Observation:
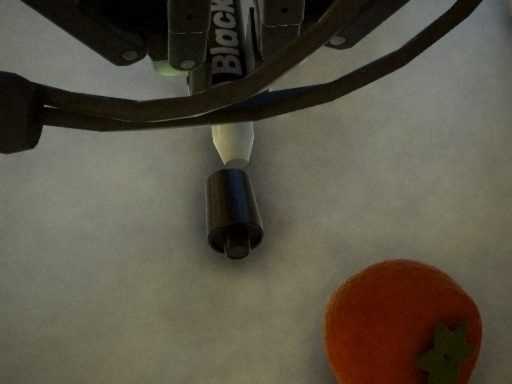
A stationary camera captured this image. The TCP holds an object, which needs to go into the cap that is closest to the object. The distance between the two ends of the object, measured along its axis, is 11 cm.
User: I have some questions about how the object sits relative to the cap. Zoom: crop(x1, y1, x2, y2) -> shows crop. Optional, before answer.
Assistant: crop(120, 40, 320, 240)
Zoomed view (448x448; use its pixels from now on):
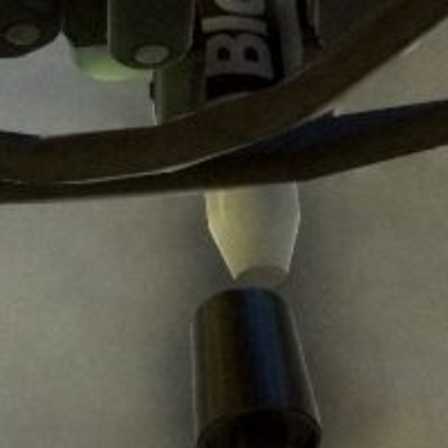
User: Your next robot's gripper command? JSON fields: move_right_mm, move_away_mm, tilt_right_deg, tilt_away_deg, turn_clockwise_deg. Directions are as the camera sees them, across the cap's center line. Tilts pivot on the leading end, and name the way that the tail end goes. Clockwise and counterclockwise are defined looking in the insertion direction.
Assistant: {"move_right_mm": -4.0, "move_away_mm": 1.5, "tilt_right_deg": -2, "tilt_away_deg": 12, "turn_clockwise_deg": 0}
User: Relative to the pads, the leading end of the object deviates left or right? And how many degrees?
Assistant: 0 degrees
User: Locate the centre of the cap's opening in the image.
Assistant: [241, 318]
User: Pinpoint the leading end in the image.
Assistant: [261, 277]
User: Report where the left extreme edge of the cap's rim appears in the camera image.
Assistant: [193, 325]
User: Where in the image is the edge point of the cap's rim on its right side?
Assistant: [288, 311]
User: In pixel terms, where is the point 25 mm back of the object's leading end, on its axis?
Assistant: [244, 137]
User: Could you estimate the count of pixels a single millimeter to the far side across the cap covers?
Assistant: 4.0
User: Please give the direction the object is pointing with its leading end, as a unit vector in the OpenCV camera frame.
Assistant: [0.12, 0.90, -0.42]
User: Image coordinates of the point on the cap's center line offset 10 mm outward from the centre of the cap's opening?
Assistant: [233, 268]
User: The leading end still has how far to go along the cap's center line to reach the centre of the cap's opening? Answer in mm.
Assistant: 6 mm
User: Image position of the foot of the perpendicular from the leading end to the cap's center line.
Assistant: [236, 287]
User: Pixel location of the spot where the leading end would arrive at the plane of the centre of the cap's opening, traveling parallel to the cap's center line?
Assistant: [266, 308]
